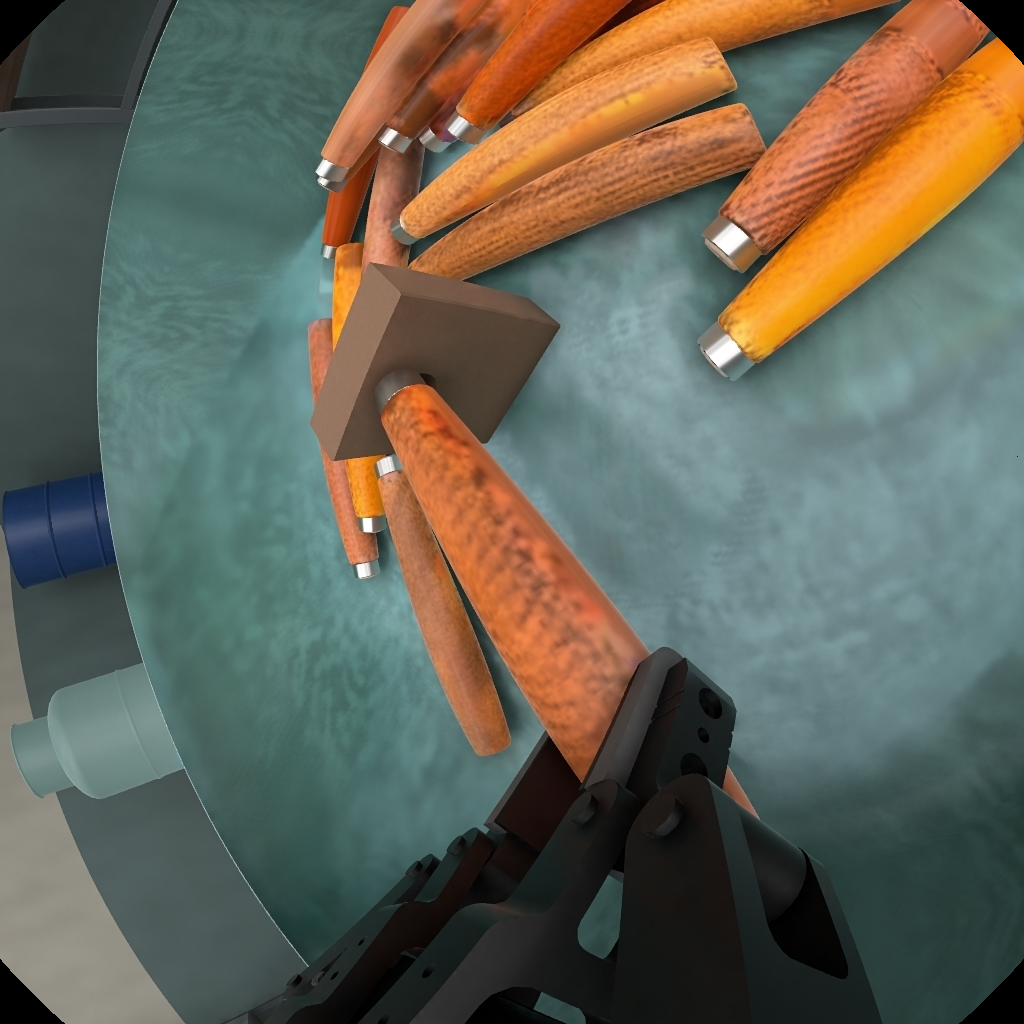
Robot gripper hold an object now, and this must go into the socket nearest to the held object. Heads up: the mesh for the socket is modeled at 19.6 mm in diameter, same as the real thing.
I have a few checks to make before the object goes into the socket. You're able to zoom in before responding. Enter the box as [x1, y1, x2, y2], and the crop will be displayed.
[320, 310, 540, 530]
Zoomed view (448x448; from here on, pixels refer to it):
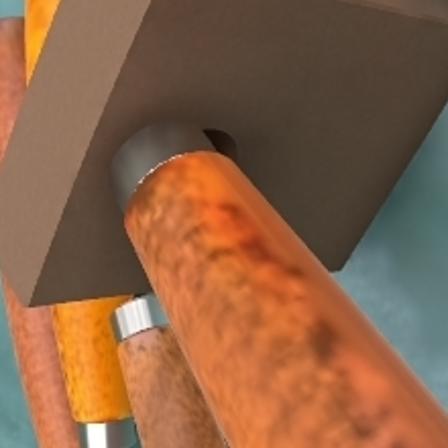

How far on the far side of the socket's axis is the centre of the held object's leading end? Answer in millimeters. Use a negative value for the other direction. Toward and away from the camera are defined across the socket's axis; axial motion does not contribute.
-11.3

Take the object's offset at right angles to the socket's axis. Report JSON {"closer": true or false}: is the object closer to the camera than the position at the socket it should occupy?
{"closer": true}

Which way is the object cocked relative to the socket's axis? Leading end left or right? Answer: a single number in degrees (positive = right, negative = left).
4

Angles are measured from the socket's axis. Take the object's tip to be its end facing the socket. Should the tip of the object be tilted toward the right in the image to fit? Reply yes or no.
no

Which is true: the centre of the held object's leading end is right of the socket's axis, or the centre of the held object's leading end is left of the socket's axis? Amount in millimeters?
2.6 mm left

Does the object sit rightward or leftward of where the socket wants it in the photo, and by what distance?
Leftward, 2.6 mm

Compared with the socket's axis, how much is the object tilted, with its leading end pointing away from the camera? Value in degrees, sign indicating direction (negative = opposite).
5

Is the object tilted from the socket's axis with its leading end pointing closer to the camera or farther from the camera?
Farther

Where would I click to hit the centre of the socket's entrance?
x=189, y=175

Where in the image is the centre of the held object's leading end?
x=155, y=158

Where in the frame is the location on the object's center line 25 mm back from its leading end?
x=221, y=261

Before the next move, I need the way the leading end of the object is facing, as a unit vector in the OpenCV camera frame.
[-0.52, -0.75, 0.41]

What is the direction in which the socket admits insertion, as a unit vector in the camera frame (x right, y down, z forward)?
[-0.60, -0.73, 0.33]

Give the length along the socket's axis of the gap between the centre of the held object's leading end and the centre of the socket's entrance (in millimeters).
1.8

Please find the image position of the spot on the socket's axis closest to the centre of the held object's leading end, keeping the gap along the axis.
x=194, y=181

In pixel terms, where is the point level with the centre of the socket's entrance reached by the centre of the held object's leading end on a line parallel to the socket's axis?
x=150, y=152
